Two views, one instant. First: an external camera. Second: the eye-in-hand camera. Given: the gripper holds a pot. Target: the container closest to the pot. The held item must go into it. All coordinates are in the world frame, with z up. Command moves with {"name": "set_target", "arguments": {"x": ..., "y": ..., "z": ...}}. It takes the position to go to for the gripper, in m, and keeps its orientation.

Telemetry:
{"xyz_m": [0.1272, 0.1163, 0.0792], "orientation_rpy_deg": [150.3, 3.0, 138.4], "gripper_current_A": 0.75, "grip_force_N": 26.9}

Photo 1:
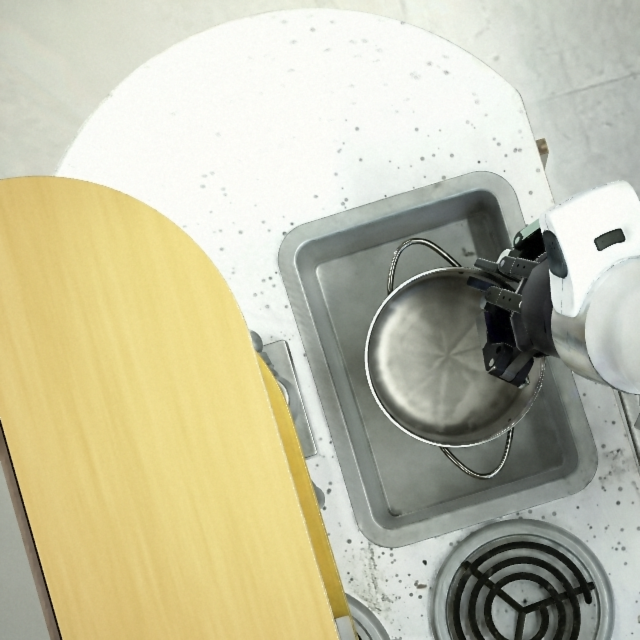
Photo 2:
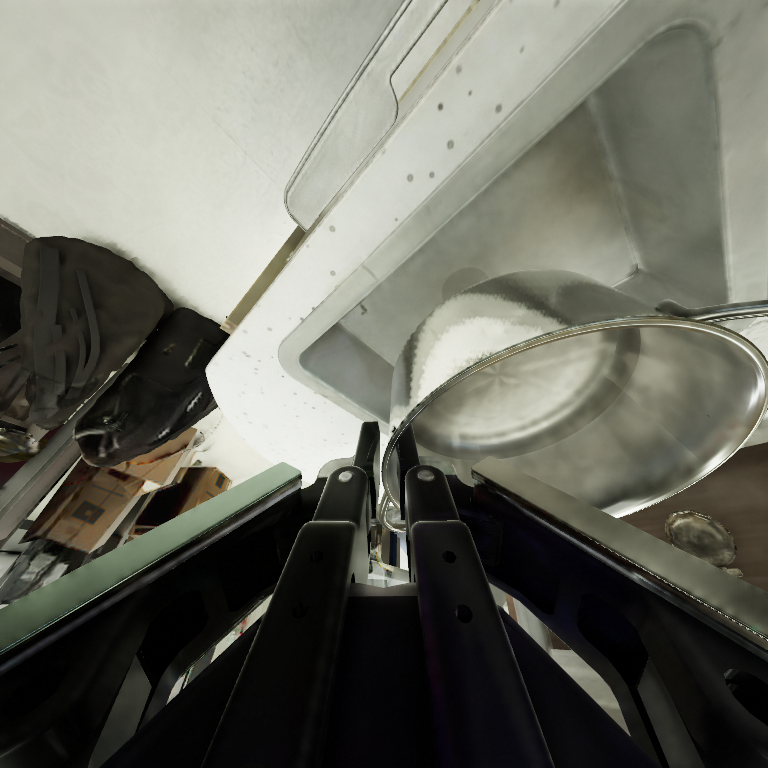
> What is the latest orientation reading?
[150.3, 3.0, 138.4]
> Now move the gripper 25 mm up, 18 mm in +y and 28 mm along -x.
{"name": "set_target", "arguments": {"x": 0.0992, "y": 0.1343, "z": 0.1042}}
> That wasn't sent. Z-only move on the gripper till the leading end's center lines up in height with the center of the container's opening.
{"name": "set_target", "arguments": {"x": 0.1272, "y": 0.1163, "z": 0.0460}}
